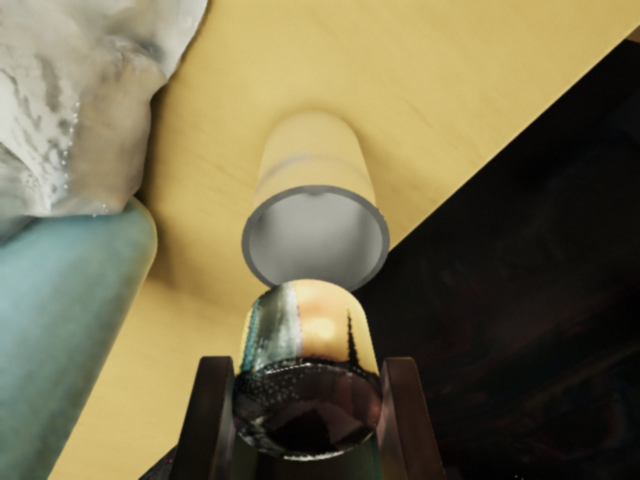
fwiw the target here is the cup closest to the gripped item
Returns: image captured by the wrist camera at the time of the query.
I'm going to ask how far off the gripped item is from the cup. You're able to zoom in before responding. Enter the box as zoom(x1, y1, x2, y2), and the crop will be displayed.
zoom(50, 70, 430, 450)
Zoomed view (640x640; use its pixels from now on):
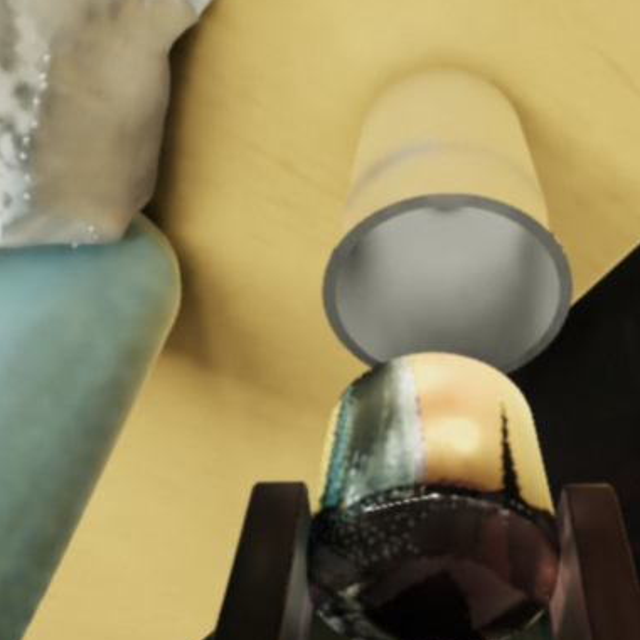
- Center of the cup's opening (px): x=448, y=300
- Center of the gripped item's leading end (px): x=431, y=434
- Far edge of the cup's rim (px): x=449, y=377
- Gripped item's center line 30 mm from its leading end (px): x=434, y=579
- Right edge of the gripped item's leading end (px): x=532, y=430
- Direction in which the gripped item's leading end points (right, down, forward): [-0.05, -0.48, 0.88]
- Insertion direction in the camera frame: [-0.04, -0.62, 0.78]
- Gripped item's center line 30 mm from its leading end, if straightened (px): x=432, y=600
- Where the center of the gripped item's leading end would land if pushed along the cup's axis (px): x=430, y=299
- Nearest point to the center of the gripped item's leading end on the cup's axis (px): x=453, y=435

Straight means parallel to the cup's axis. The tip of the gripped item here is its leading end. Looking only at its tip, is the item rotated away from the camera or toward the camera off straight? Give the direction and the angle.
Away from the camera, 10.2°

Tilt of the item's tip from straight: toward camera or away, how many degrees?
Away, 10.2°

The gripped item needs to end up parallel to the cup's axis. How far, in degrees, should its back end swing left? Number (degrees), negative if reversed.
0.6
